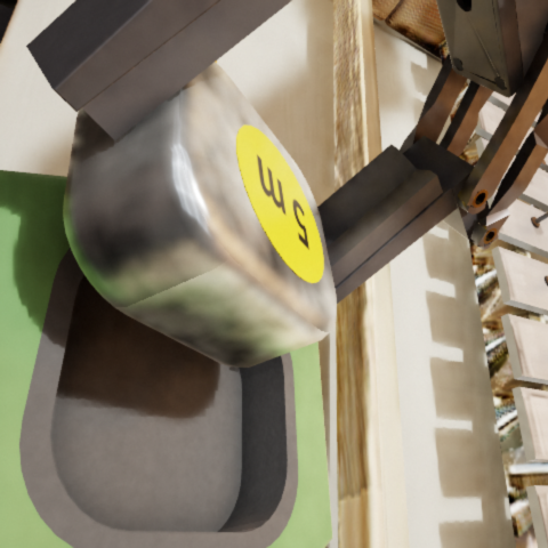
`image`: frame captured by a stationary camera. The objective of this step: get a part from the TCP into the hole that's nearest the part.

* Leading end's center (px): (173, 241)
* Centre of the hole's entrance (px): (198, 390)
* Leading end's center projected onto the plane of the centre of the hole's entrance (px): (146, 255)
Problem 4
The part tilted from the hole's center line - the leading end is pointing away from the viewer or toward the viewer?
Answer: Toward
